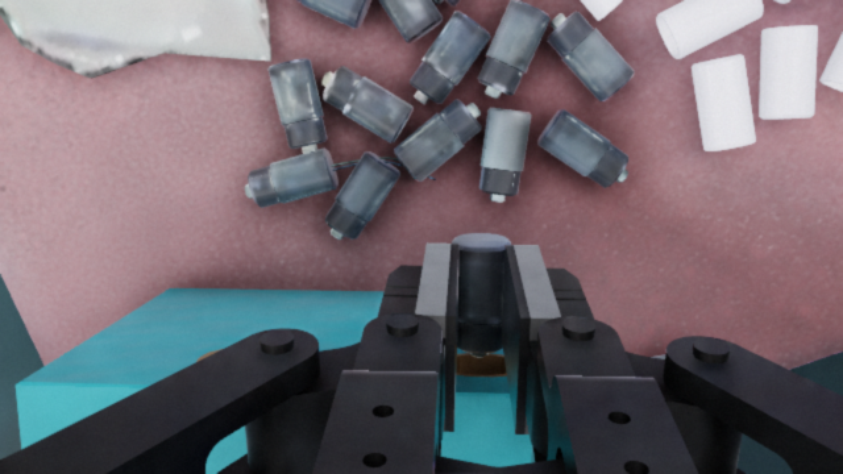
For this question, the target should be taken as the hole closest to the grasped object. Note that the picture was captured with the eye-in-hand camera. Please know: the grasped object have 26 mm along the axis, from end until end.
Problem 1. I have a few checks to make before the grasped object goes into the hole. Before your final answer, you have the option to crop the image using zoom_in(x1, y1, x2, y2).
zoom_in(350, 224, 600, 474)
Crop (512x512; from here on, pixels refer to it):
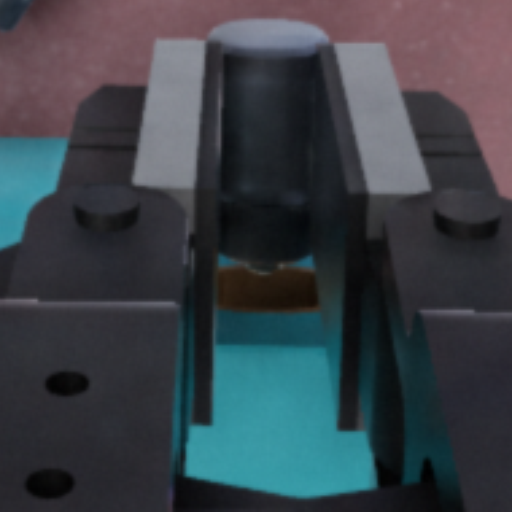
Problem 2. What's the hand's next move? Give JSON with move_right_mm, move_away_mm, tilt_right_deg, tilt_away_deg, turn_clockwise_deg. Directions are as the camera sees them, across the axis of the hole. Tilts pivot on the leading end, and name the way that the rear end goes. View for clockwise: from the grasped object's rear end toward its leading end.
{"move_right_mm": 0.4, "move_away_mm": 0.4, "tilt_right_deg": 0, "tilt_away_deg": 9, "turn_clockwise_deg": 0}
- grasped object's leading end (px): x=263, y=266
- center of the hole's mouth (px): x=267, y=287
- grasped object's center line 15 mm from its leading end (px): x=266, y=137
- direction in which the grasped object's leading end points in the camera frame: [0.01, 0.94, 0.33]
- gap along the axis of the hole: 3 mm
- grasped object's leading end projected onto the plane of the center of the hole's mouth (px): x=263, y=288
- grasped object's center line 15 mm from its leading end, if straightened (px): x=265, y=130
